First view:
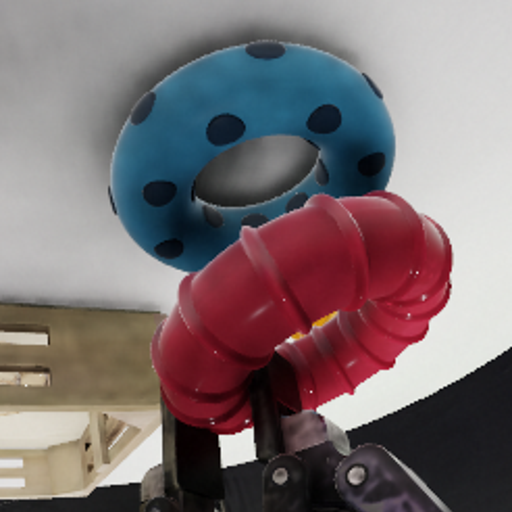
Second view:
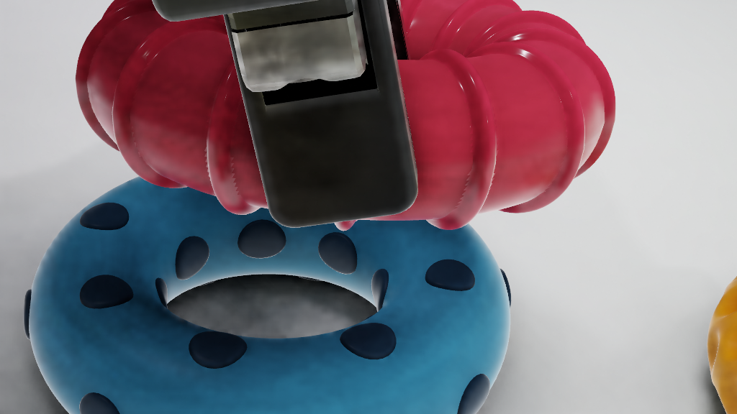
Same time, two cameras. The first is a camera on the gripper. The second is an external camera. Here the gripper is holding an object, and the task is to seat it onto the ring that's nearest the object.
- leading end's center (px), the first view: (289, 291)
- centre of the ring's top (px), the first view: (269, 208)
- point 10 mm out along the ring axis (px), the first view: (277, 233)
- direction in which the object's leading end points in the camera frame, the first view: [-0.39, -0.75, 0.54]
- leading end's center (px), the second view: (340, 160)
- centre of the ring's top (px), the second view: (272, 240)
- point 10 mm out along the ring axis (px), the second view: (273, 197)
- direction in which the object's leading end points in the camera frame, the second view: [-0.09, 0.94, 0.33]
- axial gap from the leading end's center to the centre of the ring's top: 23 mm
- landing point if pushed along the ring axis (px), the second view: (335, 261)
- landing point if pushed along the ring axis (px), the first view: (271, 235)
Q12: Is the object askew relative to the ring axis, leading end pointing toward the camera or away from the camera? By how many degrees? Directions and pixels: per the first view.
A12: away, 2°
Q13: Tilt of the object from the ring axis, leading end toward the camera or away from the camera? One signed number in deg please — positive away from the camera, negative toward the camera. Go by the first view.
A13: 2
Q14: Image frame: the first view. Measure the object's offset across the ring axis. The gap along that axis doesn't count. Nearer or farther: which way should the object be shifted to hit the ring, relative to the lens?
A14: Nearer
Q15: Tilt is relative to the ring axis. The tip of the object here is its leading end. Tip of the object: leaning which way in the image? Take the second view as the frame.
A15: Left
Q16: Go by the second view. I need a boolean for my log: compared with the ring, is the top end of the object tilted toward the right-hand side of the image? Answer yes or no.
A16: yes
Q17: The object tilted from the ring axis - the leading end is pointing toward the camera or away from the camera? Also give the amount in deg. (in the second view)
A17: toward, 11°
